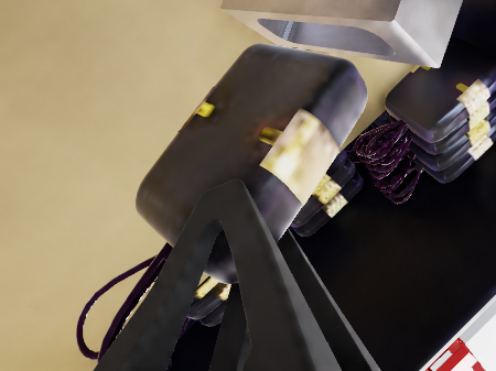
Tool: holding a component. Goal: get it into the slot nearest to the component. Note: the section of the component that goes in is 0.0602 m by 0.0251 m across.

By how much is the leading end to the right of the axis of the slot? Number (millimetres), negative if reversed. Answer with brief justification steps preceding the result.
Leading end at (311, 60), slot at (321, 36)
Gap along the axis ≈ 10.8 mm
Pushed straight in, it lands at (320, 36)
Its miss has a component of 0.9 px to the left
Scale that way ≈ 2.47 px/mm
Offset = 0.9 / 2.47 = 0.4 mm
Answer: -0.4
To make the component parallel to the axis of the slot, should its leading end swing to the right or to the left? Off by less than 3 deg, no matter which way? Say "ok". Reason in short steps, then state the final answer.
Leading end at (311, 60)
50 mm back along its center line: (239, 161)
If it were straight, that would be at (267, 177)
The difference has a component of 31.4 px to the left
At about 2.62 px/mm, that's 31.4 / 2.62 = 12.0 mm
Its back end leans asin(12.0 / 50) = 14° that way, so its leading end points to the right
Answer: Left
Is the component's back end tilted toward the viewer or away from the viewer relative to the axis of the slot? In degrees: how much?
Toward, 14 deg
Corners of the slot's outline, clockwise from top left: (249, 17), (370, 28), (403, 58), (286, 42)
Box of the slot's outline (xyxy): [249, 17, 403, 58]
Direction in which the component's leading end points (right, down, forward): [0.56, -0.77, 0.30]
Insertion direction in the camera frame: [0.35, -0.93, 0.09]
